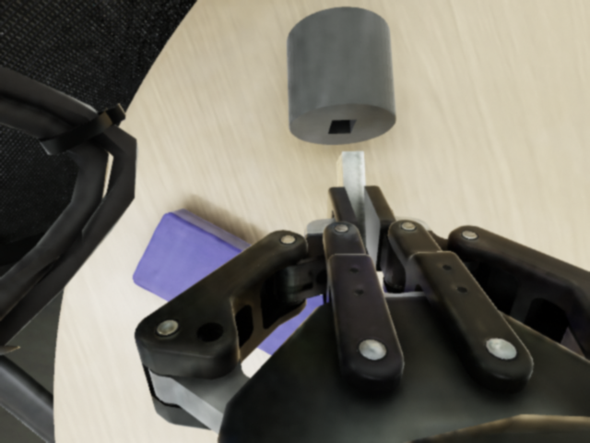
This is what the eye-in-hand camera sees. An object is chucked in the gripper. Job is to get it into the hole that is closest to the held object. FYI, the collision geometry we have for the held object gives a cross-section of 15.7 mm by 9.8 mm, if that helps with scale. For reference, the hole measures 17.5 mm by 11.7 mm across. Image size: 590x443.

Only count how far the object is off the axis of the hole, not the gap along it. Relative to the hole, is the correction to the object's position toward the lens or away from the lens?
Away from the lens

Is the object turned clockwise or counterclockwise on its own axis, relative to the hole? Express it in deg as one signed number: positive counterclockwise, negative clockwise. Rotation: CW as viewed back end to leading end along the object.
-1

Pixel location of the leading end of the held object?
(349, 156)

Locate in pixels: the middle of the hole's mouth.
(341, 127)

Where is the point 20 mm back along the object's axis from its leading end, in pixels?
(351, 198)

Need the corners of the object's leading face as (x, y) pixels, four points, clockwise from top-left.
(342, 150), (363, 150), (356, 161), (336, 161)

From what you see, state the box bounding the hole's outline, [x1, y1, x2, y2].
[327, 119, 356, 133]

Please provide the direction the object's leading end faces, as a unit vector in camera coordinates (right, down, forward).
[-0.02, -0.99, 0.15]

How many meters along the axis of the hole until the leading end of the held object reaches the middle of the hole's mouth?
0.017 m

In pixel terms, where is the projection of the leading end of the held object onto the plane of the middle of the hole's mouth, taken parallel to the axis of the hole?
(347, 120)

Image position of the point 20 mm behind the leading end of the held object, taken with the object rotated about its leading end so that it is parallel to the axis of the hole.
(351, 198)

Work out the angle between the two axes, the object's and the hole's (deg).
0 deg
